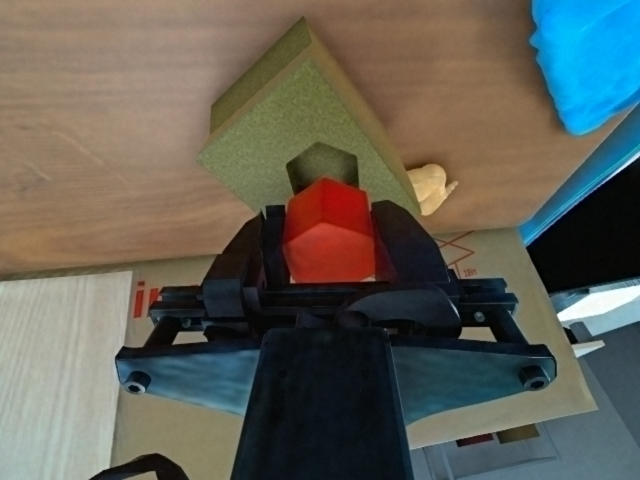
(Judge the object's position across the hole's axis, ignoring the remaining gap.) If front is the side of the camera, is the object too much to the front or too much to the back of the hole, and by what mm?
Too much to the back, 1.8 mm.
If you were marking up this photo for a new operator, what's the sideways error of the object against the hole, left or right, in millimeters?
Right, 3.0 mm
